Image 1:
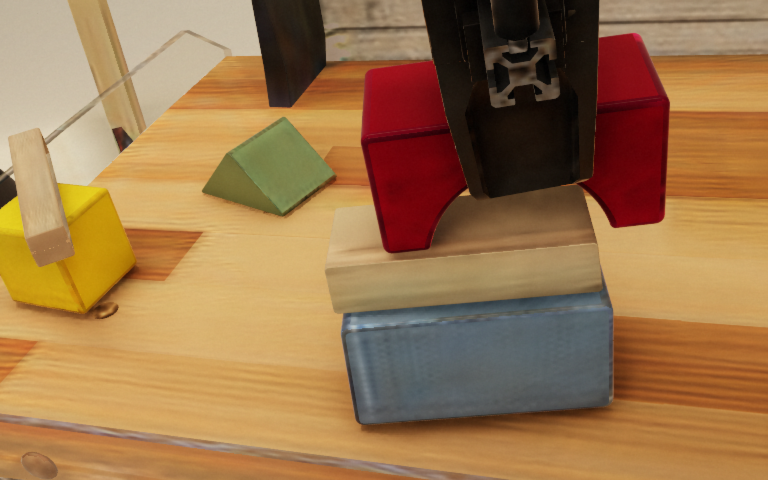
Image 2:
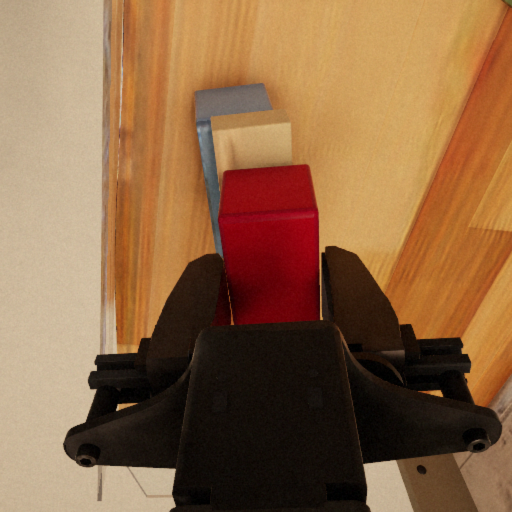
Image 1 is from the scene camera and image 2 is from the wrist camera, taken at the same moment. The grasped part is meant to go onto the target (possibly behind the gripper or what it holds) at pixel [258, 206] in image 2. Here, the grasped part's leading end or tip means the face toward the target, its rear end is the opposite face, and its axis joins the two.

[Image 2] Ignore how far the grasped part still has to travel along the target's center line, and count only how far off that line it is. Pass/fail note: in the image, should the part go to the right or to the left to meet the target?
To the left
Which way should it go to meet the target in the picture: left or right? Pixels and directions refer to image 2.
Left
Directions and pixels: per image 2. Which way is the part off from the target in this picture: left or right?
right
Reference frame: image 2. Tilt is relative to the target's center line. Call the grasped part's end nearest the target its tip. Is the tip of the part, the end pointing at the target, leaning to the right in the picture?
Yes
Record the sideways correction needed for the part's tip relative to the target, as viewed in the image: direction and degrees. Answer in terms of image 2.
Left, 5°
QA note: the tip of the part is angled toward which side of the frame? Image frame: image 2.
Right
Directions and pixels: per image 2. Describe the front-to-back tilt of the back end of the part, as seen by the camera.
Leaning toward the camera
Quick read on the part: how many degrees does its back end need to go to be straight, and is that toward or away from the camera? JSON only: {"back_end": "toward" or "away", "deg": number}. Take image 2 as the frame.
{"back_end": "away", "deg": 2}
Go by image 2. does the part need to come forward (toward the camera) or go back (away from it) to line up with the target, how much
forward, 14.0 mm
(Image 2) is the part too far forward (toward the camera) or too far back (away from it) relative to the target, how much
too far back, 14.0 mm
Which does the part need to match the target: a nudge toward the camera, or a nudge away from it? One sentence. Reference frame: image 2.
It needs a nudge toward the camera.
